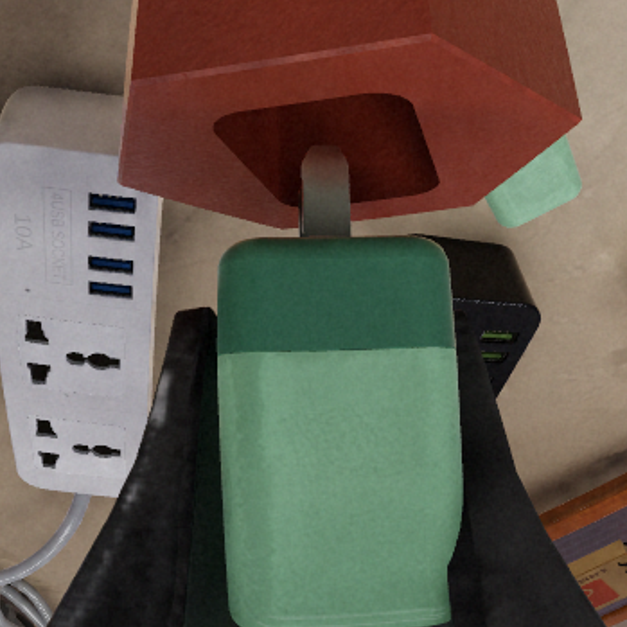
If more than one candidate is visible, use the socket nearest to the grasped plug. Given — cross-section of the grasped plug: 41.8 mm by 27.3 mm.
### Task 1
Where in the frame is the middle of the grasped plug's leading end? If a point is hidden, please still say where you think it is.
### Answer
[321, 162]
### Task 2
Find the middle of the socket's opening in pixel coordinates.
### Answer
[337, 160]
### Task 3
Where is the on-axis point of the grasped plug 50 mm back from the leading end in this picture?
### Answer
[334, 519]
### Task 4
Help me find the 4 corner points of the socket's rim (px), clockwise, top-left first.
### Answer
[199, 116], [406, 86], [443, 191], [288, 211]
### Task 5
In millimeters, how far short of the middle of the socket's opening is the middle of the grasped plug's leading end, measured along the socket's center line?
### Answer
2.9 mm
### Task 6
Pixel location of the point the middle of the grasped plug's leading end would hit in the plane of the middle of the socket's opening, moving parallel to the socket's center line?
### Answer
[320, 144]
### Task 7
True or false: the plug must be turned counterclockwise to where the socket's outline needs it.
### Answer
True
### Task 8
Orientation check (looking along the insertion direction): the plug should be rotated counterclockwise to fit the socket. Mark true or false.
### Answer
True
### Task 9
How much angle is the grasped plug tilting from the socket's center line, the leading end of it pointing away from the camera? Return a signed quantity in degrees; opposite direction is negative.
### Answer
-0.9
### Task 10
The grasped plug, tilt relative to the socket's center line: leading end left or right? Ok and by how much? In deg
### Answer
Right, 0.9°
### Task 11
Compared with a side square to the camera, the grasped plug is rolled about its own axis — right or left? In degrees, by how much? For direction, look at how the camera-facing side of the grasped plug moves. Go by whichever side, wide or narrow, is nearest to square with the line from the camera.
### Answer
Right, 4.3°
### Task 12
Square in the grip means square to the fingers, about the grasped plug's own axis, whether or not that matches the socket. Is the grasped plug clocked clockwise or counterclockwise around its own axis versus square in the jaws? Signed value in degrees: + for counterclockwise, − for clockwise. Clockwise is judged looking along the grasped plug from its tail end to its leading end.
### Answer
-6.8
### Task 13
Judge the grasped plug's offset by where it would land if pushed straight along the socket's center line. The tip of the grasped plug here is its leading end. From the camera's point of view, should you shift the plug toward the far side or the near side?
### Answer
The far side
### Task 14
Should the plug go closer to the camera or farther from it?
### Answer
Farther
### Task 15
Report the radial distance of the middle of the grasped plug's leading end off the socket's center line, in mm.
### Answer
7.0 mm
